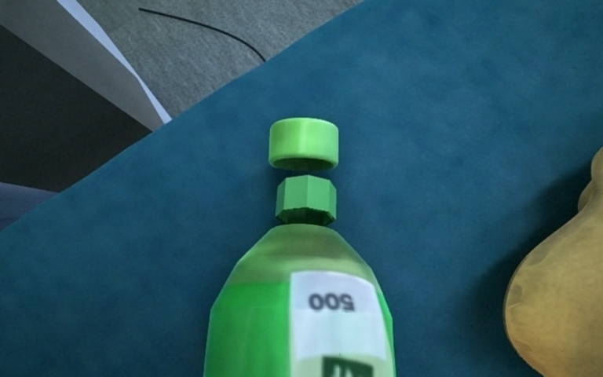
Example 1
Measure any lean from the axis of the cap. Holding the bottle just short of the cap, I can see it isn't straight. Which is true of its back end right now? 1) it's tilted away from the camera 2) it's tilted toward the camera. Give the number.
2
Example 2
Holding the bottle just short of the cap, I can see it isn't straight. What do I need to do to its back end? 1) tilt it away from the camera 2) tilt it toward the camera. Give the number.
1
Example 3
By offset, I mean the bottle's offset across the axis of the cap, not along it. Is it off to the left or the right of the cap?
right
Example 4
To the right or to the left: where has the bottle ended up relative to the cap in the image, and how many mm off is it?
To the right, 2.0 mm
